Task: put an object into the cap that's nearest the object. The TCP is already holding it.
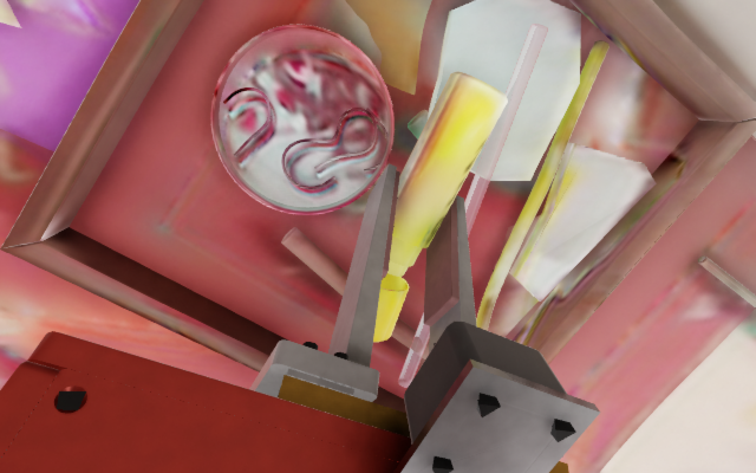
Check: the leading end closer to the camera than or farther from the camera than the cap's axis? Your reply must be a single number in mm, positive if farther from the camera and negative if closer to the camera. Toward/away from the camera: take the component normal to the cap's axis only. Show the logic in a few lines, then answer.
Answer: Leading end at (386, 265), cap at (383, 278)
Gap along the axis ≈ 6.5 mm
Pushed straight in, it lands at (381, 278)
Its miss has a component of 0.3 px closer to the camera
Scale that way ≈ 0.83 px/mm
Offset = 0.3 / 0.83 = 0.4 mm
Final answer: -0.4

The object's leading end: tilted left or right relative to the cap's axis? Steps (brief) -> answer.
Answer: Leading end at (386, 265)
50 mm back along its center line: (440, 161)
If it were straight, that would be at (425, 154)
The difference has a component of 16.3 px right
At about 2.49 px/mm, that's 16.3 / 2.49 = 6.5 mm
Its tail end leans asin(6.5 / 50) = 7° that way, so its leading end points left
Final answer: left

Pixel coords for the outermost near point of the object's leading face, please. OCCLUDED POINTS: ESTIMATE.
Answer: (384, 271)

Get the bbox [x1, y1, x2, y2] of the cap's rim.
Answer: [360, 267, 405, 290]

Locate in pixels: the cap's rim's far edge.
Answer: (386, 270)

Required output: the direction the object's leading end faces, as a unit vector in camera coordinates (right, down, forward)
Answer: [-0.43, 0.86, 0.29]
